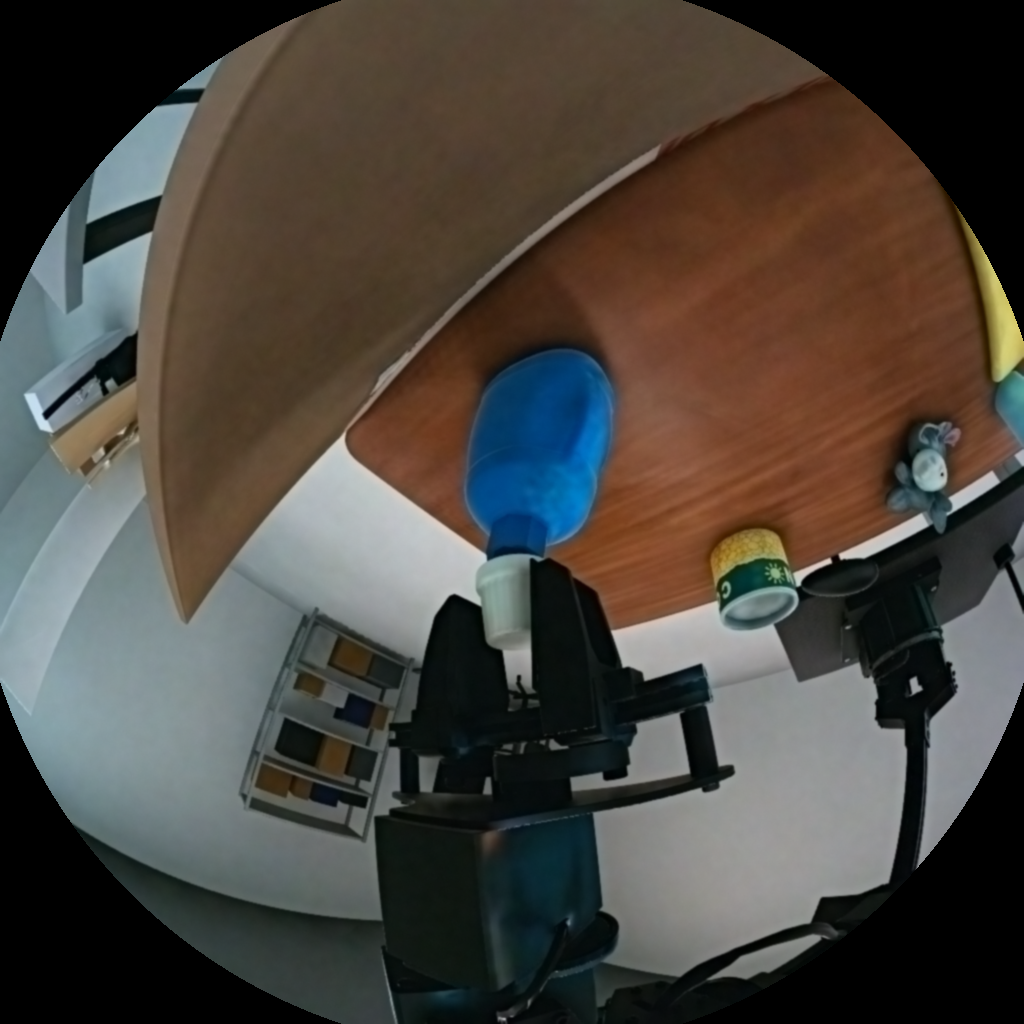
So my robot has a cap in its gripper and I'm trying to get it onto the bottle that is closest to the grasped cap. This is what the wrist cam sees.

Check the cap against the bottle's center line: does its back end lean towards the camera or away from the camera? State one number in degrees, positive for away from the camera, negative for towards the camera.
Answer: 2.2

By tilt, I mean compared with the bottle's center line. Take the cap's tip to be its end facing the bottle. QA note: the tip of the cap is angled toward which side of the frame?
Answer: Left

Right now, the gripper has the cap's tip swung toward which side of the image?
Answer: Left

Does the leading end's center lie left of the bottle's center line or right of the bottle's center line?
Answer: right

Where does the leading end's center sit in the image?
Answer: (514, 573)

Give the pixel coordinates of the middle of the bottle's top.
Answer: (514, 561)

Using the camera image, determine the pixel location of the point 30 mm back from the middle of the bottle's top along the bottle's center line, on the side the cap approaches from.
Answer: (498, 644)

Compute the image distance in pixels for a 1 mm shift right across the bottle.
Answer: 3.0

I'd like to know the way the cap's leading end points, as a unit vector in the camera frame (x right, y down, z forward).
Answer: [-0.07, -0.78, 0.62]

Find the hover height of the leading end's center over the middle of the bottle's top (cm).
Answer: 0.43

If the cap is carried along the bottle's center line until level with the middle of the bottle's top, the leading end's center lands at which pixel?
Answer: (516, 562)

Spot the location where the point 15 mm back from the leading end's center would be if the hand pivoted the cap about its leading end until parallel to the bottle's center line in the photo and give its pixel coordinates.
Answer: (506, 613)

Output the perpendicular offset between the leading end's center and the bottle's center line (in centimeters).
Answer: 0.06
